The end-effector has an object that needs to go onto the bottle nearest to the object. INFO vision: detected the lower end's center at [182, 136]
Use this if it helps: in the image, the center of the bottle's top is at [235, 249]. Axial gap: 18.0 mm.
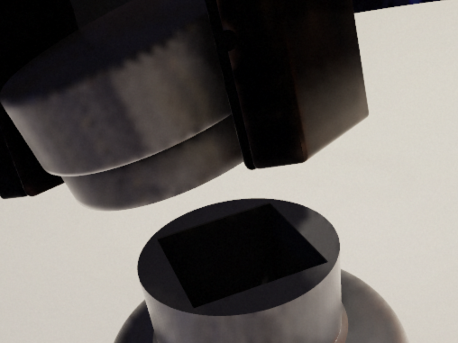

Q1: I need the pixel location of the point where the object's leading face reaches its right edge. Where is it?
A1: [299, 84]
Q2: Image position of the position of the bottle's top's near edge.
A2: [250, 314]
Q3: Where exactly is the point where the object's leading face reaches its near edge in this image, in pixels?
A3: [188, 191]
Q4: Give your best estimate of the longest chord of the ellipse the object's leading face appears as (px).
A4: 251 px
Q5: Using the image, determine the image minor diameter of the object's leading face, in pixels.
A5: 88 px
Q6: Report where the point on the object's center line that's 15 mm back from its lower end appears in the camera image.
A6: [135, 37]
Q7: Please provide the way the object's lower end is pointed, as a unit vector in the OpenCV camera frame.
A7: [0.40, 0.74, 0.54]
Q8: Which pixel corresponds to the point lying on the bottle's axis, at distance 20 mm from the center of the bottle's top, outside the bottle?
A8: [216, 129]
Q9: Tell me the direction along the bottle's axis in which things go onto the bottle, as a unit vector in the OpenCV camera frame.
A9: [0.17, 0.79, 0.58]
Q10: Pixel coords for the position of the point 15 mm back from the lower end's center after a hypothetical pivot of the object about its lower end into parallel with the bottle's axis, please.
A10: [161, 29]
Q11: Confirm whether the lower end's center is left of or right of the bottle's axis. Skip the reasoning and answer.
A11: Left
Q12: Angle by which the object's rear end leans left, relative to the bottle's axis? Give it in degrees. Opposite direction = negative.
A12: 14
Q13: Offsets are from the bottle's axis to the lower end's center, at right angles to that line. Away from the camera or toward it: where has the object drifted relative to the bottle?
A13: Away from it
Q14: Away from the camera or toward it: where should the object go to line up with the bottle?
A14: Toward it
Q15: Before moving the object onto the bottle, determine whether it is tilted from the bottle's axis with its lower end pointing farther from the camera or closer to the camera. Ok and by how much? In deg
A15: Closer, 1°
